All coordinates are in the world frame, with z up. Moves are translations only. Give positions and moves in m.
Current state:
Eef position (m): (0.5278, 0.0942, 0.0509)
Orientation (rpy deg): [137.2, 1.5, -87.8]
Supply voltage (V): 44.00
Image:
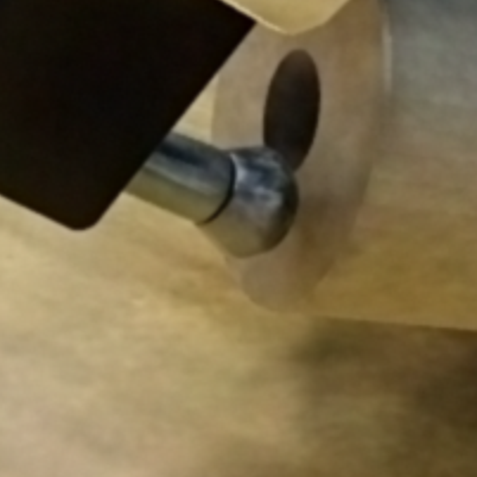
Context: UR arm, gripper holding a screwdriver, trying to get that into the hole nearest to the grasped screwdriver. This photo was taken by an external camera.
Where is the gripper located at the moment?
(0.5278, 0.0942, 0.0509)
